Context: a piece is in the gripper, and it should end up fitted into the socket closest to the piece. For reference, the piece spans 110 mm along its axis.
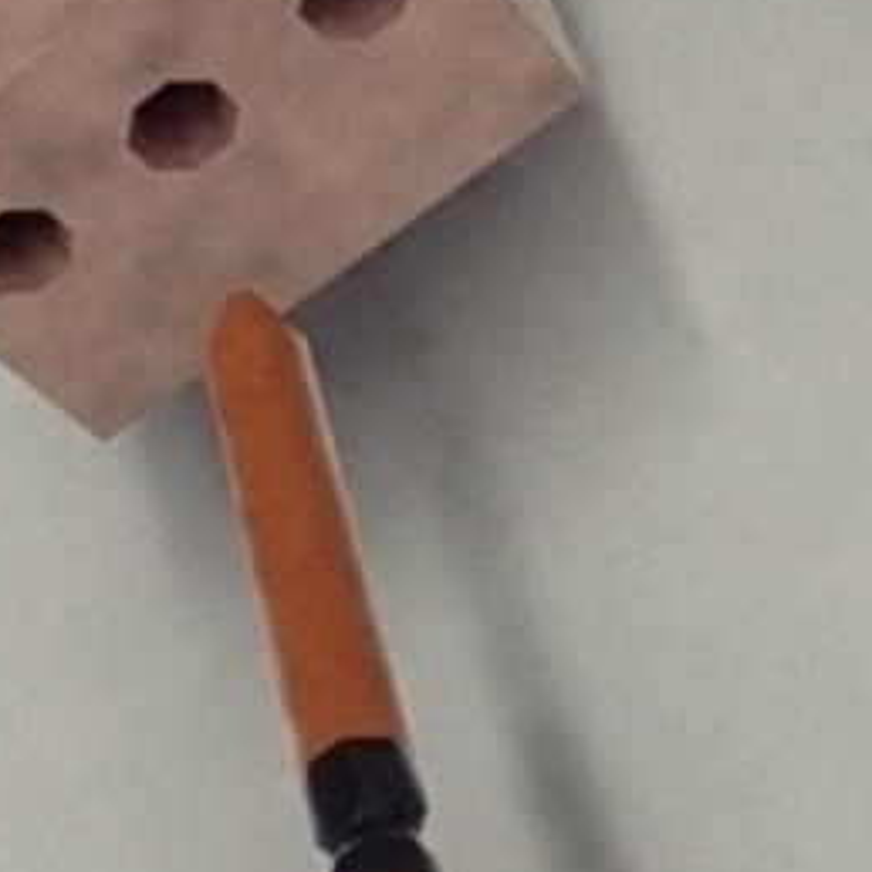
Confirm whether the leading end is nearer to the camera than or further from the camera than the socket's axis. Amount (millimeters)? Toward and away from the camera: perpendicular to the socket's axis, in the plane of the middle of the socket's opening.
Nearer, 0.3 mm
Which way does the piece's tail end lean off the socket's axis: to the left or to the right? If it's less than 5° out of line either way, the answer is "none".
none
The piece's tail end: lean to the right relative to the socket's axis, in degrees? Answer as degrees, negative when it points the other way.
-2.8
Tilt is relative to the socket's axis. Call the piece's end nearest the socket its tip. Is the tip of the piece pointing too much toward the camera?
No
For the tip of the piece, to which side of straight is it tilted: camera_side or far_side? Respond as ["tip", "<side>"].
["tip", "far_side"]
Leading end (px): (243, 304)
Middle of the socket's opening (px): (182, 126)
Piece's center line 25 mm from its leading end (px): (298, 530)
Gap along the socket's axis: 18.8 mm
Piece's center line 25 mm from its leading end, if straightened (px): (332, 571)
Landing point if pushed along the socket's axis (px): (182, 123)
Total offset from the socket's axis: 0.3 mm
